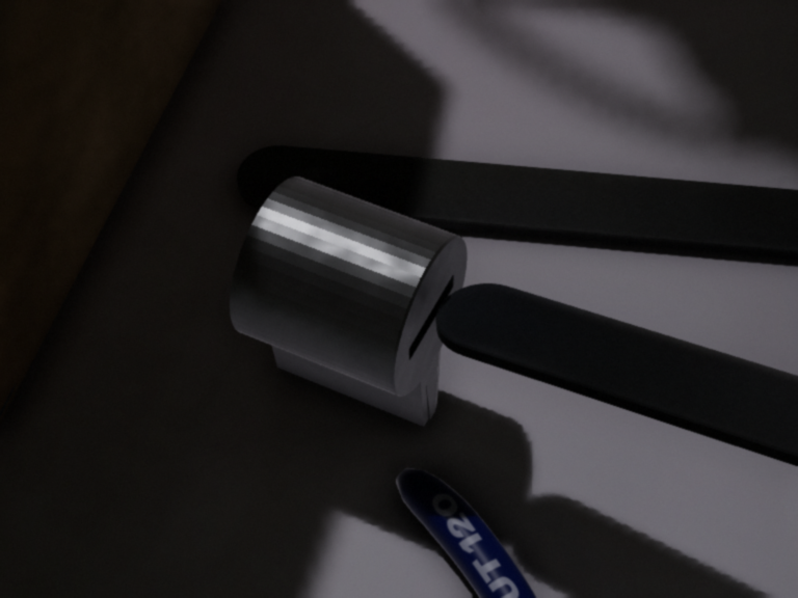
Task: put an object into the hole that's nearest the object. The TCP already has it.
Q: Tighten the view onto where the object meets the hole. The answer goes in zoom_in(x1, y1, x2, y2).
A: zoom_in(368, 70, 798, 500)
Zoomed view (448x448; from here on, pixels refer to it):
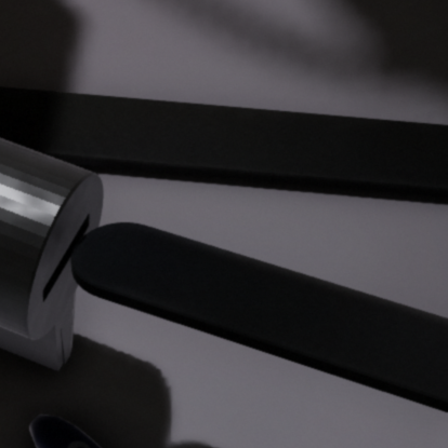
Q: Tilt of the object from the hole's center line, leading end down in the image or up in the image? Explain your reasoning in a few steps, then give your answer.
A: Leading end at (77,246)
50 mm back along its center line: (295,316)
If it were straight, that would be at (298,330)
The difference has a component of 12.3 px up in the image
At about 4.92 px/mm, that's 12.3 / 4.92 = 2.5 mm
Its back end leans asin(2.5 / 50) = 3° that way, so its leading end points down in the image
Final answer: Down
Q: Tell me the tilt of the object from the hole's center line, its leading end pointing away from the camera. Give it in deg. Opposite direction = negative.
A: 9
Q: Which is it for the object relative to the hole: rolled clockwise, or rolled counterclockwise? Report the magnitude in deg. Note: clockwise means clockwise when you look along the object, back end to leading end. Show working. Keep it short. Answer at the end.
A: Across its leading end, its midline runs from (64,261) to (90,231)
Matched to the hole, that would run from (65,265) to (89,227)
So it's rolled about 10° clockwise
Final answer: Clockwise, 10°
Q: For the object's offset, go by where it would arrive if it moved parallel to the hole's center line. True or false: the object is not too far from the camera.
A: True
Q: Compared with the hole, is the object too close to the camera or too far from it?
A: Too close
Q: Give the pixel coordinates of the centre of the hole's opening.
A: (66,257)
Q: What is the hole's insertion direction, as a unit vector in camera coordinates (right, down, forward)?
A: [-0.90, -0.34, 0.28]
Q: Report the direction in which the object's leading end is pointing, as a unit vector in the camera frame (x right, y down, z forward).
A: [-0.86, -0.28, 0.42]
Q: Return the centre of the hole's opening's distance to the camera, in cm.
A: 39.6 cm
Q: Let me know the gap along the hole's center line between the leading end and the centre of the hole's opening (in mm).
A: 3.6 mm
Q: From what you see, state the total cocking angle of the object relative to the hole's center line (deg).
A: 9°
